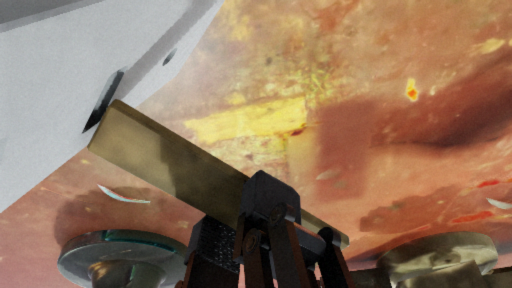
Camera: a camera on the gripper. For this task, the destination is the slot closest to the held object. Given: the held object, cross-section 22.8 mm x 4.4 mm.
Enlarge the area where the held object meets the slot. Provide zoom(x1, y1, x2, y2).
zoom(20, 10, 290, 280)
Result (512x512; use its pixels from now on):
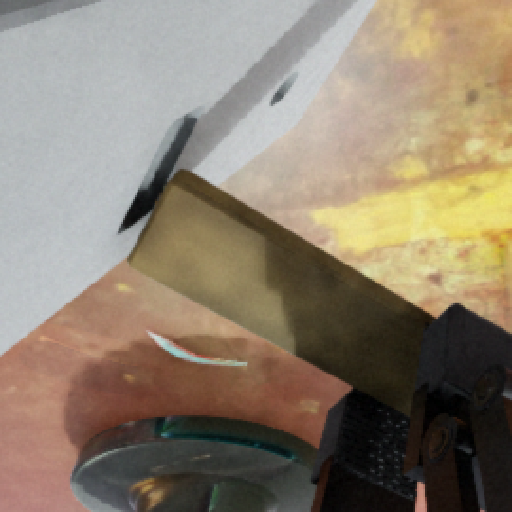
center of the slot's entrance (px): (159, 172)
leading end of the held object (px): (150, 216)
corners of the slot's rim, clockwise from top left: (170, 123), (207, 101), (150, 211), (114, 238)
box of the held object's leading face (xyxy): [123, 165, 180, 264]
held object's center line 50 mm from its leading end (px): (403, 359)
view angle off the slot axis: 75.6 deg
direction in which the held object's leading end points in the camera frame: [-0.81, -0.51, -0.30]
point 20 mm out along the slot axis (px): (260, 251)
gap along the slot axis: 2.7 mm
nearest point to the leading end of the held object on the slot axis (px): (173, 183)
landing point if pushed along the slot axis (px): (137, 206)
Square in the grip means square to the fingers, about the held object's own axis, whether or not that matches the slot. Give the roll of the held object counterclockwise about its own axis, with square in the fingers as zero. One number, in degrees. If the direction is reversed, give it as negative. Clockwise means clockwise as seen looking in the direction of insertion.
-2.0
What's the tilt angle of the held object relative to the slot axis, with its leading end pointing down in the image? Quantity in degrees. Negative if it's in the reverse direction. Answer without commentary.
8.5
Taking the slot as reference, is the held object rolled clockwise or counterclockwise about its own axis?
clockwise
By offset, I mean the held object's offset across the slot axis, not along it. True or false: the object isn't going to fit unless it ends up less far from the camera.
True
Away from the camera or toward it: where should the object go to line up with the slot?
Toward it
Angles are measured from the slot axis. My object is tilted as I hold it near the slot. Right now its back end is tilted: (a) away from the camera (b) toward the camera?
a
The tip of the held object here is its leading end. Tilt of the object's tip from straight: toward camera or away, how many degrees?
Toward, 8.1°
